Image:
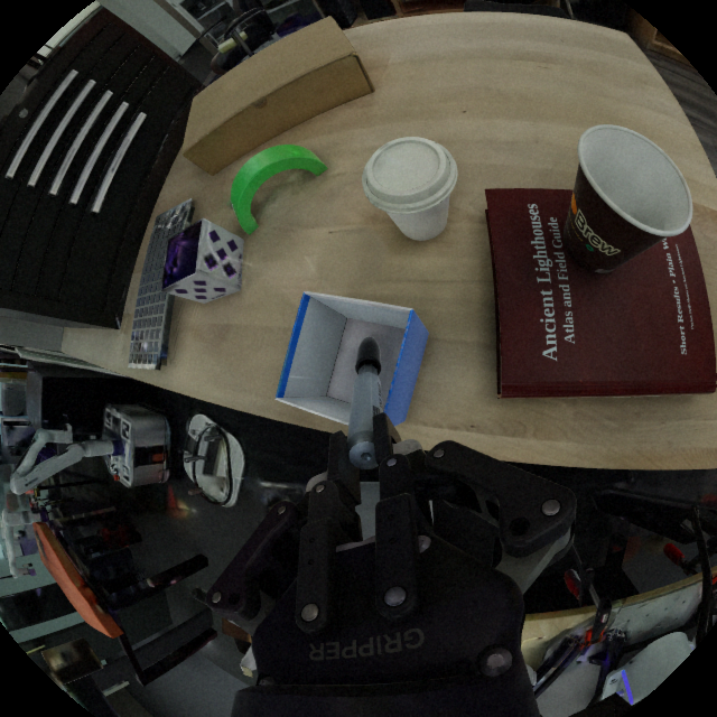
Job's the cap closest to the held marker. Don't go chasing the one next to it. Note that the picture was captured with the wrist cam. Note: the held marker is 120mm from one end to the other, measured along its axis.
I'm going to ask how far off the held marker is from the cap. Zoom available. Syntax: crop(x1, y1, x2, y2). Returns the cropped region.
crop(280, 330, 400, 450)
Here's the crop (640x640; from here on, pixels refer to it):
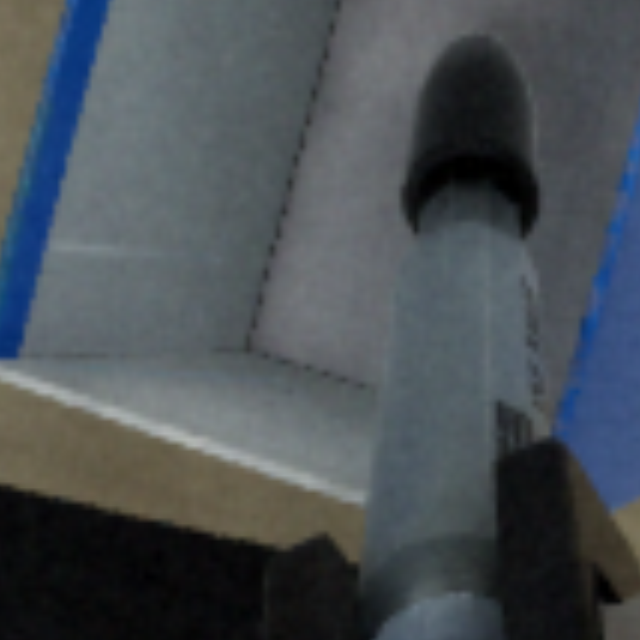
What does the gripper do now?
Swing the held marker's back end 11 degrees farther from the camera, pivoting on its leading end. Shift the held marker 2.7 mm closer to the camera. Then guide it straight in.
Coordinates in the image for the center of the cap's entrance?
(471, 202)
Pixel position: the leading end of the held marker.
(469, 227)
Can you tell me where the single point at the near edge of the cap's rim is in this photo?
(473, 153)
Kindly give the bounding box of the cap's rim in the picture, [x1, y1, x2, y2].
[415, 153, 526, 249]
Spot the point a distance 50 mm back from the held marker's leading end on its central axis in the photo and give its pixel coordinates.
(467, 363)
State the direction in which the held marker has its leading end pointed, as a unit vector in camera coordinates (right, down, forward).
[0.03, -0.31, 0.95]
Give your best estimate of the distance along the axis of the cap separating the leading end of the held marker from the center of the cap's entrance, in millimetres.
3.1 mm
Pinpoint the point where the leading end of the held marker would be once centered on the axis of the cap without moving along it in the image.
(470, 212)
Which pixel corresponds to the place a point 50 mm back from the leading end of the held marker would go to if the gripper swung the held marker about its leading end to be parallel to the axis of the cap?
(458, 425)
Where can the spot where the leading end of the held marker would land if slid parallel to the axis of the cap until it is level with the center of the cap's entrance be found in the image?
(470, 216)
